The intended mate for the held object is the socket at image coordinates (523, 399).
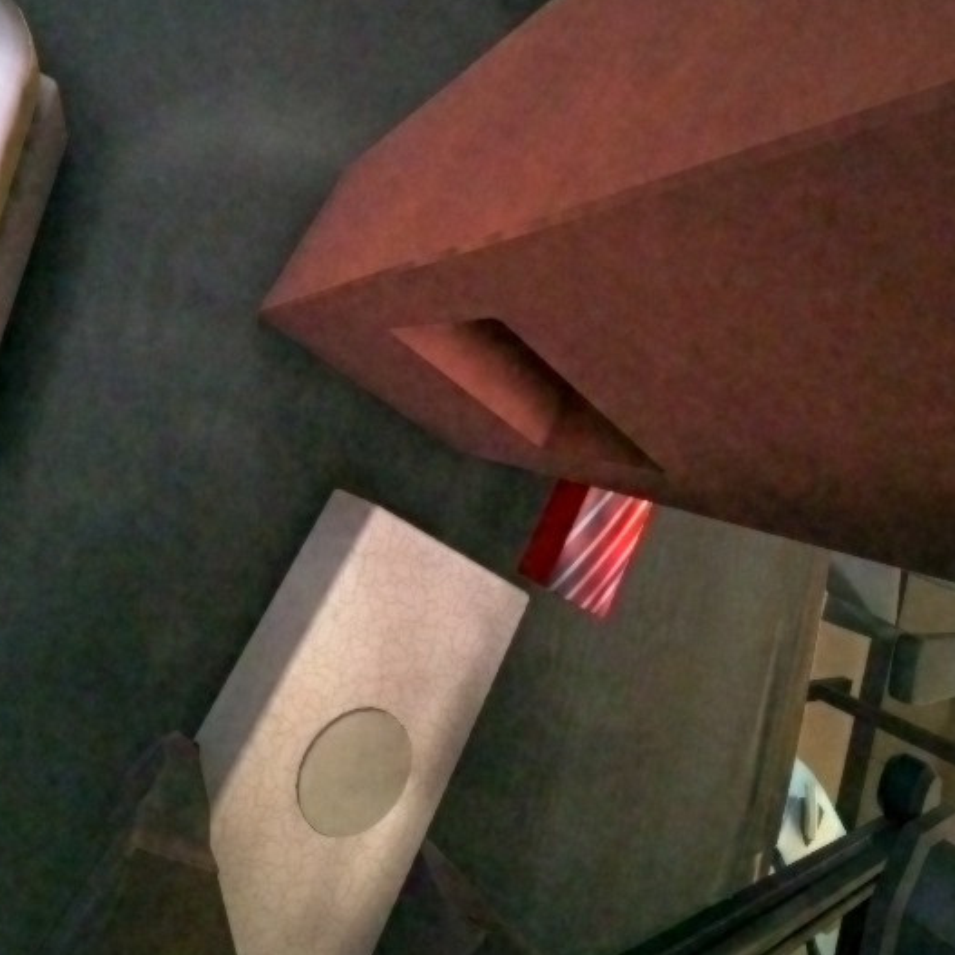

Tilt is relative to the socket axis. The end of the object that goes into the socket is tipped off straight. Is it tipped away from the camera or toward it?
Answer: away
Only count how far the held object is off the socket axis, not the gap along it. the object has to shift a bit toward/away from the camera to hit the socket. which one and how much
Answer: toward, 23.1 mm
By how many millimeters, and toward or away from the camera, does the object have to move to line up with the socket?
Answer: 23.1 mm toward the camera.
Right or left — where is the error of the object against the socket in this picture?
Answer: Left
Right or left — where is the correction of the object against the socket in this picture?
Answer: Right
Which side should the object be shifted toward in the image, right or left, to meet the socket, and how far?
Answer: Right, 3.6 mm
